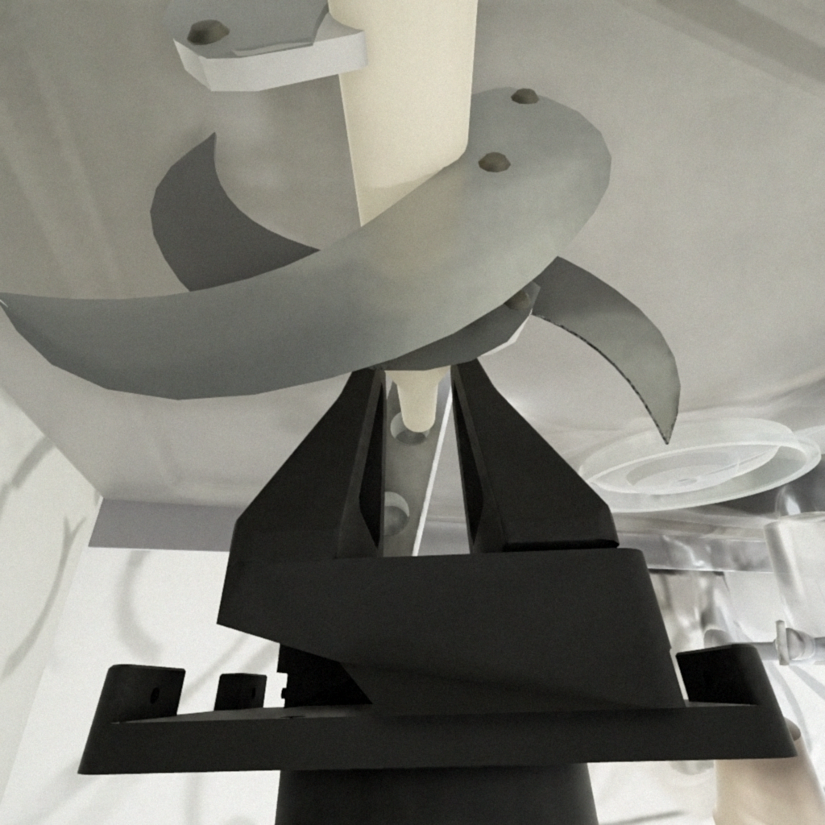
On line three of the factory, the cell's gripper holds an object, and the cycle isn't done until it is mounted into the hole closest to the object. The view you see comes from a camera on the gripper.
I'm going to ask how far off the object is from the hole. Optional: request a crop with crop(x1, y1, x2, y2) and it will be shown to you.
crop(320, 320, 490, 490)
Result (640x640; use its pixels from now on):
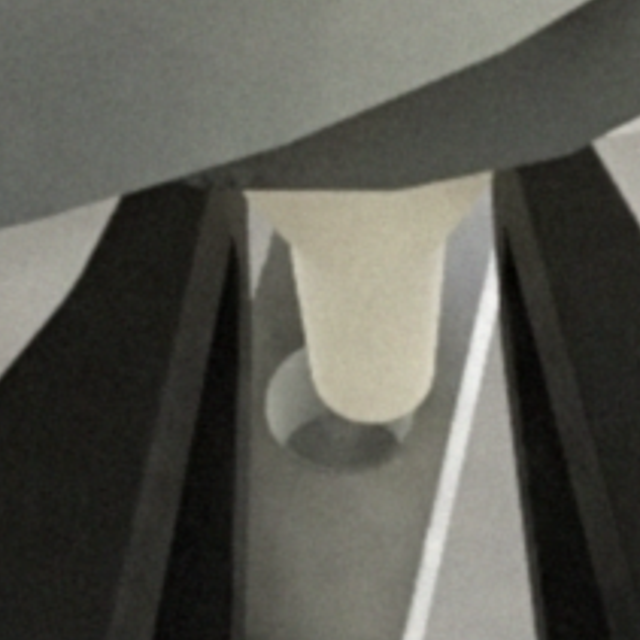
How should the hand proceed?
Swing the object's rear end 4° towards the camera, pivoting on its leading end. Shift the object 0.003 m left and 0.002 m towards the camera. Then guide it straight in.
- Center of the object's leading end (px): [372, 370]
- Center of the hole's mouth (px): [340, 403]
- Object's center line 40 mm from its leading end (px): [362, 110]
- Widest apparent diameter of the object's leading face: 121 px
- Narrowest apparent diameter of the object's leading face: 103 px
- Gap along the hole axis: 0.003 m
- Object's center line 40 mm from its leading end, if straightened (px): [374, 137]
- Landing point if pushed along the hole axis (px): [372, 384]
